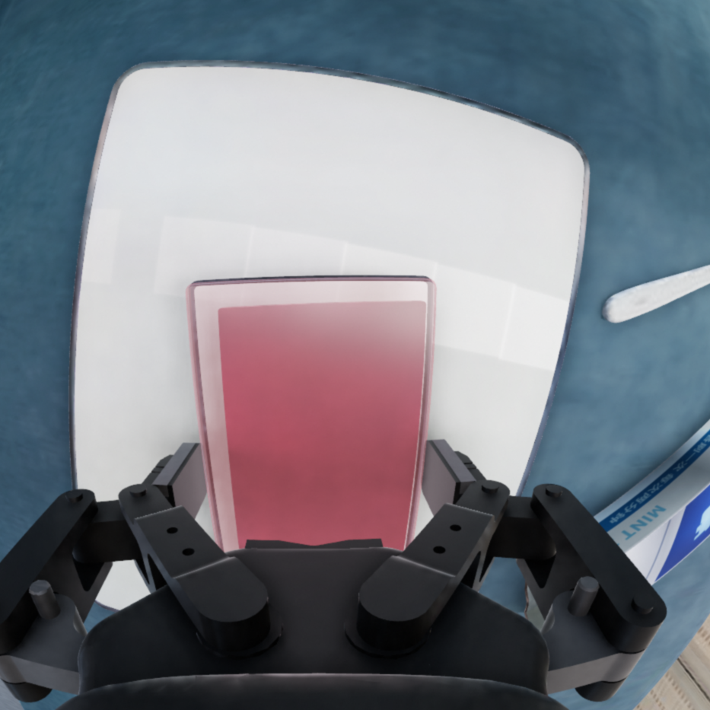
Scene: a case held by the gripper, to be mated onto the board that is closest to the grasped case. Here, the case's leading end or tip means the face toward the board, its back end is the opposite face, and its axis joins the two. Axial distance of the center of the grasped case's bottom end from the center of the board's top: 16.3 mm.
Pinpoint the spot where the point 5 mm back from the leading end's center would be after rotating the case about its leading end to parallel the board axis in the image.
(314, 465)
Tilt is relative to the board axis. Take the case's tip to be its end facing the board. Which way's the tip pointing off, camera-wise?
Toward the camera.
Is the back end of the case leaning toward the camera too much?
No
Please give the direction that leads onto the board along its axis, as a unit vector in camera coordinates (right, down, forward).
[0.04, -0.21, 0.98]
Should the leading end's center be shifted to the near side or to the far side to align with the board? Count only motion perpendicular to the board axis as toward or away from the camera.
Near side
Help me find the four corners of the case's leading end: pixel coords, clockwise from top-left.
(188, 281), (432, 275), (405, 582), (224, 584)
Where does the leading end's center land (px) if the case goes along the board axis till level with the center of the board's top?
(314, 443)
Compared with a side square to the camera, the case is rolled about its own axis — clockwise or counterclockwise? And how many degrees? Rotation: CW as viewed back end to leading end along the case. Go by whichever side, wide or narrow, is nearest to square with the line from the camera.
Clockwise, 1°
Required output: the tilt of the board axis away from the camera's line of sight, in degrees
18°
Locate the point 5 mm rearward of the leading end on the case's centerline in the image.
(314, 465)
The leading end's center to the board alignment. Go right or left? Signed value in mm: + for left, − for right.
2.6
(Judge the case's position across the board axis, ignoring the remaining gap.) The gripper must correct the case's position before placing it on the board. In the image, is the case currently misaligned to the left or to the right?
To the right
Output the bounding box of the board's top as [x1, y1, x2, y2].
[86, 59, 591, 659]
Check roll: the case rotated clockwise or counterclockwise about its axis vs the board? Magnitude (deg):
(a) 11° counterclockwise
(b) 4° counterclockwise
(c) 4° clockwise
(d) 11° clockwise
a
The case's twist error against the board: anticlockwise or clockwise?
The twist error is anticlockwise.
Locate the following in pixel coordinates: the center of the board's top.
(308, 415)
